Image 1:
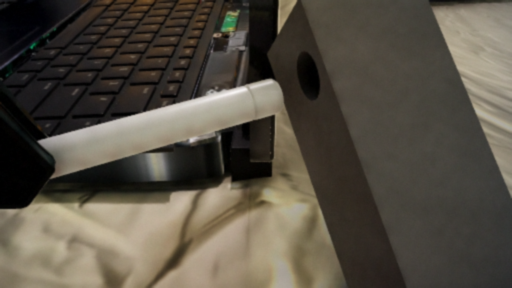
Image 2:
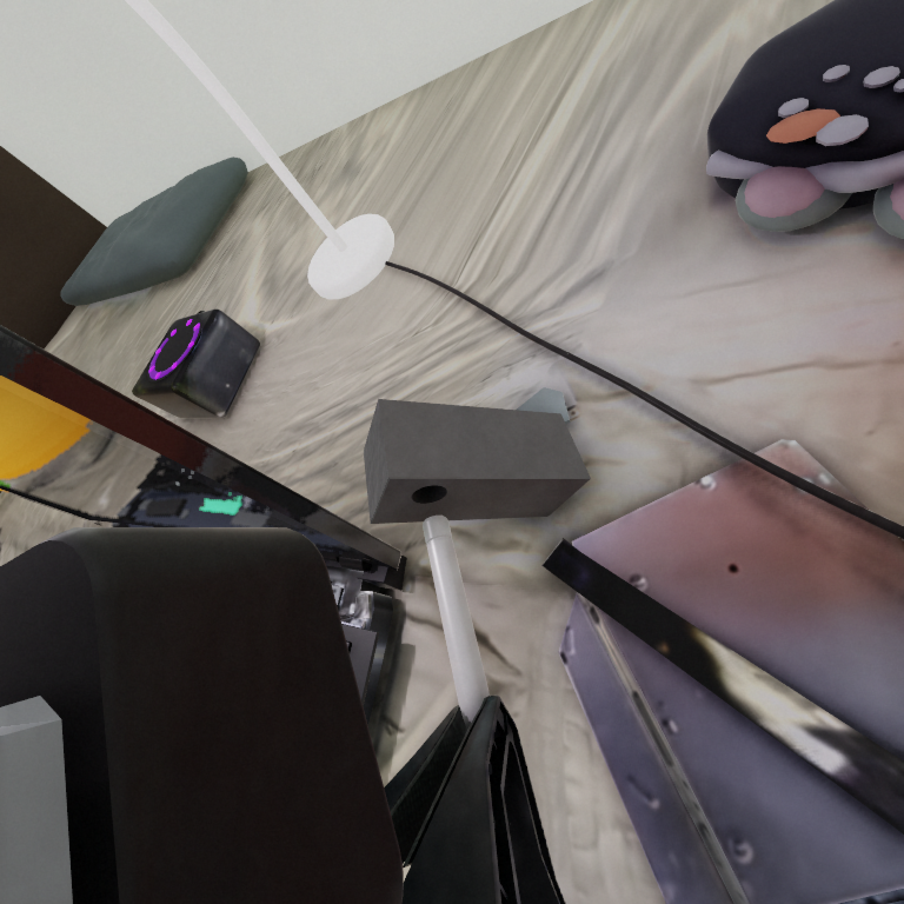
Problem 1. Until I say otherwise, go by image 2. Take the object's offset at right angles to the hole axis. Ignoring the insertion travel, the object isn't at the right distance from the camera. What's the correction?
Bring it closer to the camera.
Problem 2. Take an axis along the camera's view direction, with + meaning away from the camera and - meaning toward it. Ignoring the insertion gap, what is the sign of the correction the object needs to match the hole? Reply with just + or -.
-
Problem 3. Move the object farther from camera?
No
